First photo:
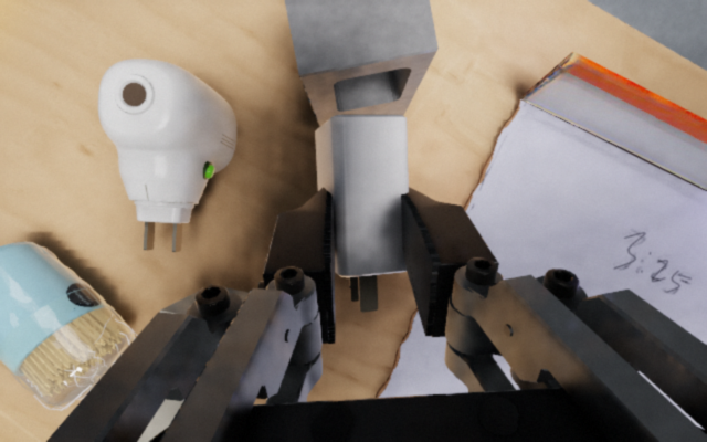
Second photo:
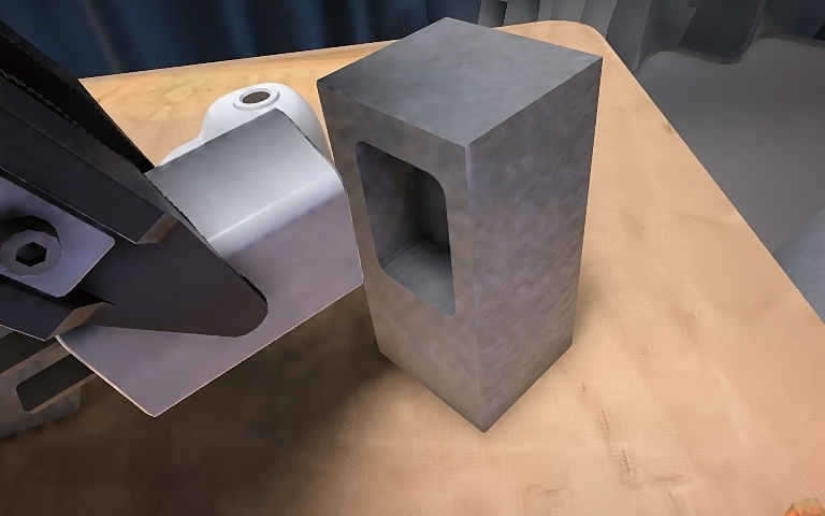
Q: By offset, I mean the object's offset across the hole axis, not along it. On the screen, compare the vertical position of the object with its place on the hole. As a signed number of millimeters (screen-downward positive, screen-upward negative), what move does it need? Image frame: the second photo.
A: +14.2 mm
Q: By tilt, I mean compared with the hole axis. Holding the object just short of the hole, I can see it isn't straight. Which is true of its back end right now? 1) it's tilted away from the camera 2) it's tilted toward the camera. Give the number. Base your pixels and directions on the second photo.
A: 1
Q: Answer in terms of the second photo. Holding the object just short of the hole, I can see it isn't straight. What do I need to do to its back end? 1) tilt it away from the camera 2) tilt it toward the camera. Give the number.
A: 2
